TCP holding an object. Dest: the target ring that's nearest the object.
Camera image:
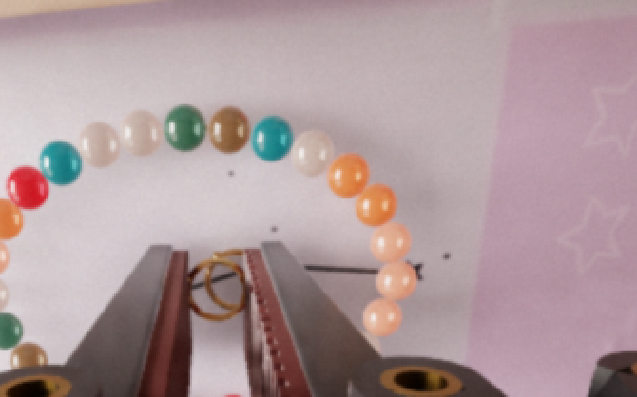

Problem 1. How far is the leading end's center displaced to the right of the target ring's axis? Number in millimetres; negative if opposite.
-3.3
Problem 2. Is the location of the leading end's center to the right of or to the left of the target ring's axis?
left
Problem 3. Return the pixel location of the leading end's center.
(218, 287)
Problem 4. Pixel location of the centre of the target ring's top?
(234, 280)
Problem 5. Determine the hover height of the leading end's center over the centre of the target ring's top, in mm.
3.5 mm
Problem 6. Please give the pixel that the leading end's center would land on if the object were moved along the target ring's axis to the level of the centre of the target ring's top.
(218, 282)
